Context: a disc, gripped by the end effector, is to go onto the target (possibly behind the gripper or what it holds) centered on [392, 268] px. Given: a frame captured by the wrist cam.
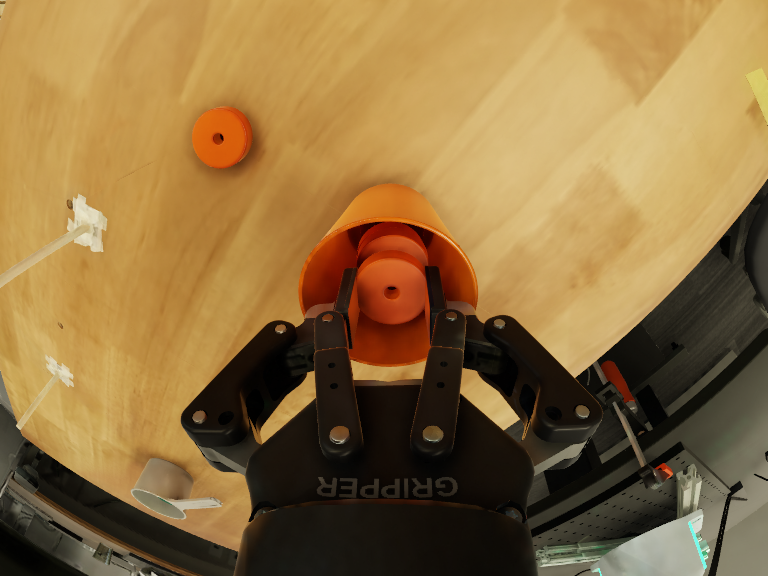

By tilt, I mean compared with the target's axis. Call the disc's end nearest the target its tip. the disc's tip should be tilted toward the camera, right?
yes

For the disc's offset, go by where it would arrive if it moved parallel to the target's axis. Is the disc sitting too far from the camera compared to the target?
Yes

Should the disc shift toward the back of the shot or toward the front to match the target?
Toward the front
